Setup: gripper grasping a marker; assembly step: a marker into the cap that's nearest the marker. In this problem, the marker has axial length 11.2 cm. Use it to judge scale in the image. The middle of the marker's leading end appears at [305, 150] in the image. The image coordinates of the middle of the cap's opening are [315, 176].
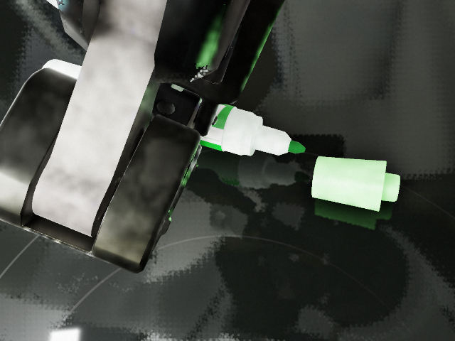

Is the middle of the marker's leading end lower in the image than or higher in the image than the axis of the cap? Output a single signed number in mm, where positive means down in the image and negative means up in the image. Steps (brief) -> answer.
Leading end at [305, 150], cap at [315, 176]
Gap along the axis ≈ 5.4 mm
Pushed straight in, it lands at [319, 151]
Its miss has a component of 25.2 px up in the image
Scale that way ≈ 2.72 px/mm
Offset = 25.2 / 2.72 = 9.3 mm
So: -9.3

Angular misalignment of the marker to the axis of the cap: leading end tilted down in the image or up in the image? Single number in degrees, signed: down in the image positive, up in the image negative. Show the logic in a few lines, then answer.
Leading end at [305, 150]
30 mm back along its center line: [229, 129]
If it were straight, that would be at [229, 140]
The difference has a component of 11.0 px up in the image
At about 2.54 px/mm, that's 11.0 / 2.54 = 4.3 mm
Its back end leans asin(4.3 / 30) = 8° that way, so its leading end points down in the image
So: 8
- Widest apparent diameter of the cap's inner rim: 37 px
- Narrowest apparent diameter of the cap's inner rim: 5 px
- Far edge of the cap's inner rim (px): [317, 176]
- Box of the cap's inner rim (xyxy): [312, 158, 319, 195]
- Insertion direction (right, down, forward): [0.93, 0.14, -0.33]
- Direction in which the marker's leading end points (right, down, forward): [0.93, 0.28, -0.22]
